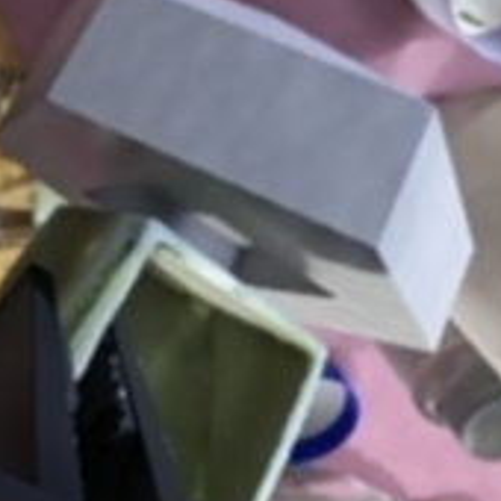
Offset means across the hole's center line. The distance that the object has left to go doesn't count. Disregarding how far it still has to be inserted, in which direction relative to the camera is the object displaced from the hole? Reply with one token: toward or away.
toward

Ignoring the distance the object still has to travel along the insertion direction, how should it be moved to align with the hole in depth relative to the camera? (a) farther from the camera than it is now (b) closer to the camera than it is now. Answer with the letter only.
a

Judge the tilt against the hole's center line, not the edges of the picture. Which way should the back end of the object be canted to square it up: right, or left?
It should be canted right.

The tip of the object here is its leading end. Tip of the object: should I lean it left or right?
Left.

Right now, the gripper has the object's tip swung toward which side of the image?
Right
